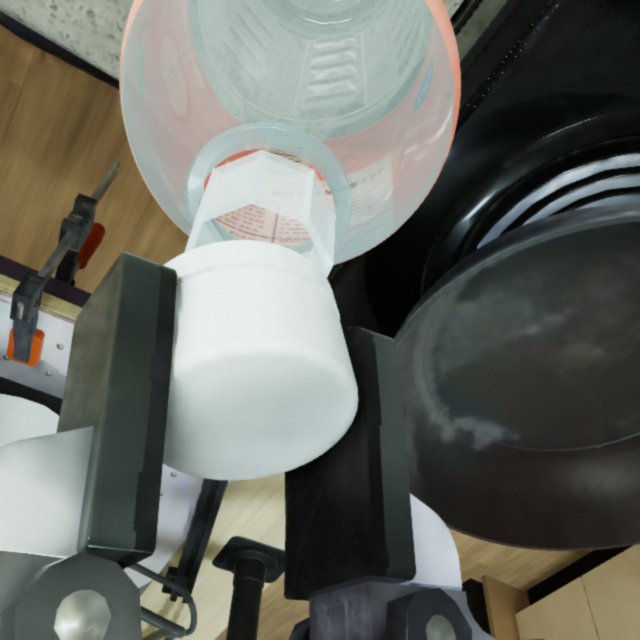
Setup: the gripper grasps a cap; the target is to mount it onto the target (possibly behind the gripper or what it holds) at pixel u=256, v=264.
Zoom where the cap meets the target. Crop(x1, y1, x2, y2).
crop(40, 100, 370, 430)
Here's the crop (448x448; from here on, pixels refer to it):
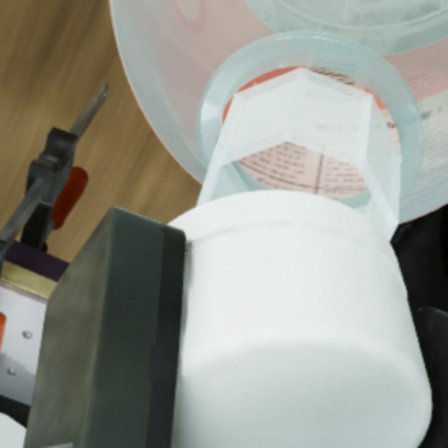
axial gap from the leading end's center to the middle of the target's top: 13 mm
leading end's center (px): [267, 296]
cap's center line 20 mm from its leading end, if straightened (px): [239, 423]
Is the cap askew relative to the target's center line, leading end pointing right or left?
left
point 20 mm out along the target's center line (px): [273, 327]
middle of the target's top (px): [294, 223]
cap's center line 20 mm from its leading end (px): [284, 434]
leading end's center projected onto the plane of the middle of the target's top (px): [280, 232]
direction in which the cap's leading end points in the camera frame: [-0.17, -0.69, 0.70]
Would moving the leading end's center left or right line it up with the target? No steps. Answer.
right
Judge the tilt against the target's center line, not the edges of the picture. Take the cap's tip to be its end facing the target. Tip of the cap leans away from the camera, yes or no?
No
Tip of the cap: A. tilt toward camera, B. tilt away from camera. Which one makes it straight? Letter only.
B
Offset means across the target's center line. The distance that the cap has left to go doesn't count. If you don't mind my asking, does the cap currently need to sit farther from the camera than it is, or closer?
closer
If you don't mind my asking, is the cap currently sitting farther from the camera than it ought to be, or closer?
farther
